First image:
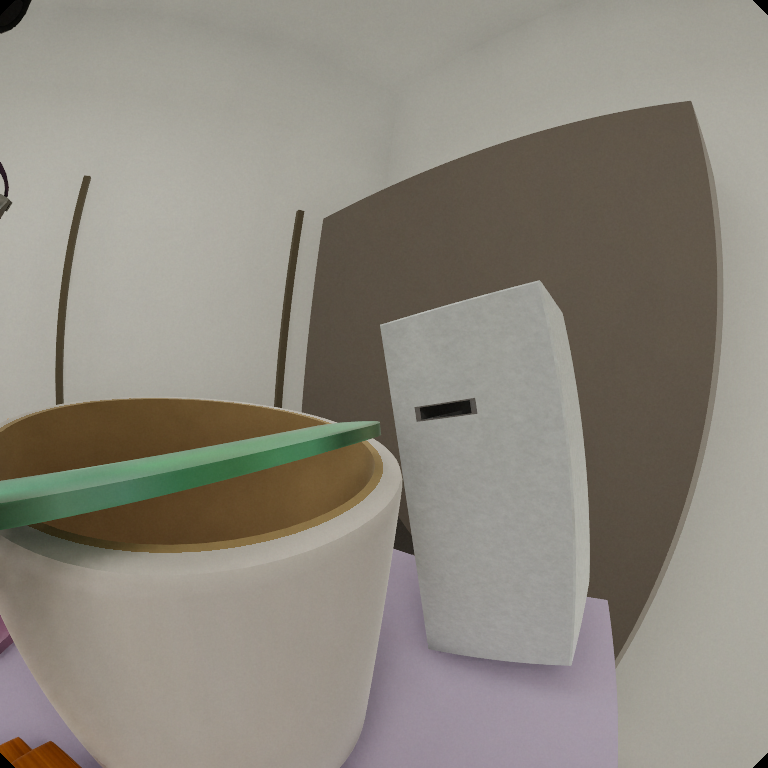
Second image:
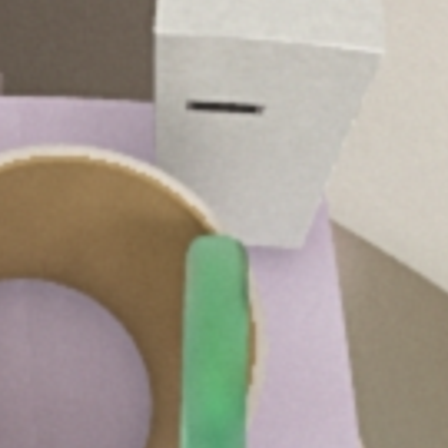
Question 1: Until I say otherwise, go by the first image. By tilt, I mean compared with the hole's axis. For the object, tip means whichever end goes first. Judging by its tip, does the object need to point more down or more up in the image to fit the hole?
down

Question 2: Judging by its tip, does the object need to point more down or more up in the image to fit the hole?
down

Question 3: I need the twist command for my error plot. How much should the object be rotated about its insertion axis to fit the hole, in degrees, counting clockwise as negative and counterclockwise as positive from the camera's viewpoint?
4°

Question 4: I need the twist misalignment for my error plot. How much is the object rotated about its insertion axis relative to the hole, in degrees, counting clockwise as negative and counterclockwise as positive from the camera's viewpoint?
-4°
